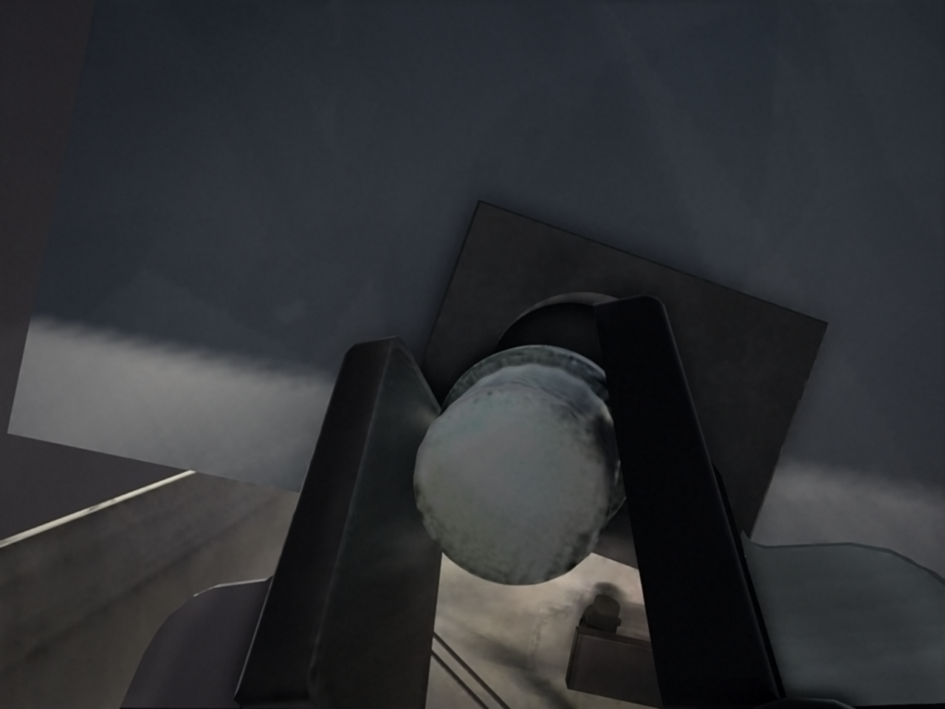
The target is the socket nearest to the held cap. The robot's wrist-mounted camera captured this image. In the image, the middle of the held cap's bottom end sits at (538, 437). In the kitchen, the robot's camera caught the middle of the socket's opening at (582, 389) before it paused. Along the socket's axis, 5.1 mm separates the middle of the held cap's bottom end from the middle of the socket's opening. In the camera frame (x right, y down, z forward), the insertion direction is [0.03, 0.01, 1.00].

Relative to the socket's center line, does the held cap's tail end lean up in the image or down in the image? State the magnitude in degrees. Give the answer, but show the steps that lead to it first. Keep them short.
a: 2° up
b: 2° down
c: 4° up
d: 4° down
Leading end at (538, 437)
20 mm back along its center line: (515, 476)
If it were straight, that would be at (555, 463)
The difference has a component of 14.0 px down in the image
At about 9.77 px/mm, that's 14.0 / 9.77 = 1.4 mm
Its tail end leans asin(1.4 / 20) = 4° that way, so its leading end points up in the image
Final answer: d
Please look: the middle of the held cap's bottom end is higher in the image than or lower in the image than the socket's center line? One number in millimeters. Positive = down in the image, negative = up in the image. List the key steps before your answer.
Leading end at (538, 437), socket at (582, 389)
Gap along the axis ≈ 5.1 mm
Pushed straight in, it lands at (535, 433)
Its miss has a component of 44.2 px down in the image
Scale that way ≈ 6.9 px/mm
Offset = 44.2 / 6.9 = 6.4 mm
Final answer: 6.4
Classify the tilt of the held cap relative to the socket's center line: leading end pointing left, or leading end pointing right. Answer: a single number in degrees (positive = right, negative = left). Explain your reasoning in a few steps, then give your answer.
Leading end at (538, 437)
20 mm back along its center line: (515, 476)
If it were straight, that would be at (555, 463)
The difference has a component of 39.3 px left
At about 9.77 px/mm, that's 39.3 / 9.77 = 4.0 mm
Its tail end leans asin(4.0 / 20) = 12° that way, so its leading end points right
Final answer: 12
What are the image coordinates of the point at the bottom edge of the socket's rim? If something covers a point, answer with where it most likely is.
(582, 486)
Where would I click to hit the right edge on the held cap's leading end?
(635, 442)
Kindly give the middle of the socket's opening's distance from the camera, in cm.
8.6 cm
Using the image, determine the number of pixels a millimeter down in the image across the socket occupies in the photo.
6.9
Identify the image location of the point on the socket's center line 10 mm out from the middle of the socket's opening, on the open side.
(595, 392)
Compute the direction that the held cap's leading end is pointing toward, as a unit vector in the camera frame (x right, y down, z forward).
[0.23, -0.06, 0.97]
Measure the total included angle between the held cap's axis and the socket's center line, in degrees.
12°
